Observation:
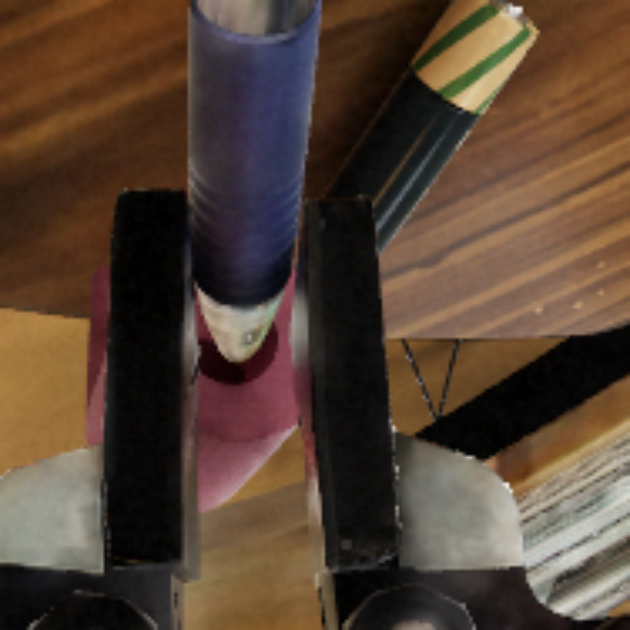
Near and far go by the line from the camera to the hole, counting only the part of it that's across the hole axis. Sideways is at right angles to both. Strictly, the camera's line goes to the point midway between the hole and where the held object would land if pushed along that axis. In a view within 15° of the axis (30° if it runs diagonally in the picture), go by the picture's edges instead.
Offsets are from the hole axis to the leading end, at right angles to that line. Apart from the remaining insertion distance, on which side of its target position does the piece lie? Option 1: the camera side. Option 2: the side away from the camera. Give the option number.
1
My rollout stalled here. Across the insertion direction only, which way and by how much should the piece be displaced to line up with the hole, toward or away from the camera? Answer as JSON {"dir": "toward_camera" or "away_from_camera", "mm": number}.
{"dir": "away_from_camera", "mm": 3.0}
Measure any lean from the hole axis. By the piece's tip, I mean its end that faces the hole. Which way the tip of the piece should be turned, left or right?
It should be turned to the left.
